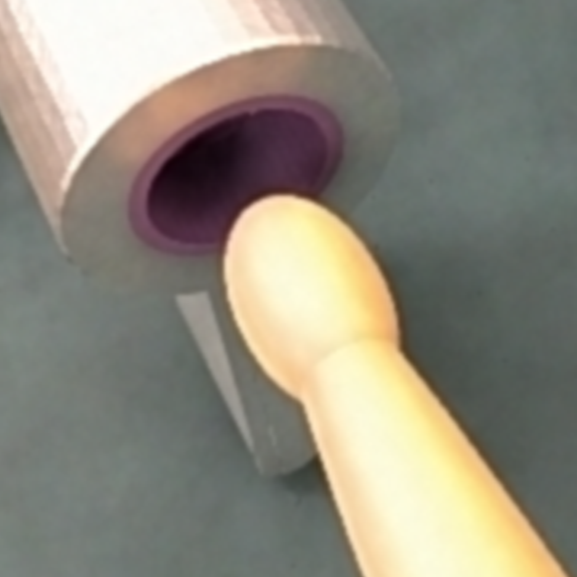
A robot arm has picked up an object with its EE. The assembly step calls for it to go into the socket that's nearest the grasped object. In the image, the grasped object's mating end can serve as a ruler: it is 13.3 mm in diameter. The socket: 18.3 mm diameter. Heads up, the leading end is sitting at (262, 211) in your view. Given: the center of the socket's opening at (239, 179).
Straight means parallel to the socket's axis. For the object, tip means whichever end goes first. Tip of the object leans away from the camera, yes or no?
Yes
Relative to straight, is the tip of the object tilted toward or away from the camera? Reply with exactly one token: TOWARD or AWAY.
AWAY
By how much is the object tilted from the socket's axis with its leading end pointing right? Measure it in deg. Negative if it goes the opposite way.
1
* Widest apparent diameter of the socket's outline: 196 px
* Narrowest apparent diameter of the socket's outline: 114 px
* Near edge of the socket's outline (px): (209, 125)
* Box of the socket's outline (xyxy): [145, 108, 327, 243]
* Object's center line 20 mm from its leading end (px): (351, 376)
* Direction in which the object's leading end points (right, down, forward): [-0.47, -0.73, 0.50]
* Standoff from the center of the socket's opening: 4.3 mm
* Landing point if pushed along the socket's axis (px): (244, 178)
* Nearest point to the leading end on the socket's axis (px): (257, 211)
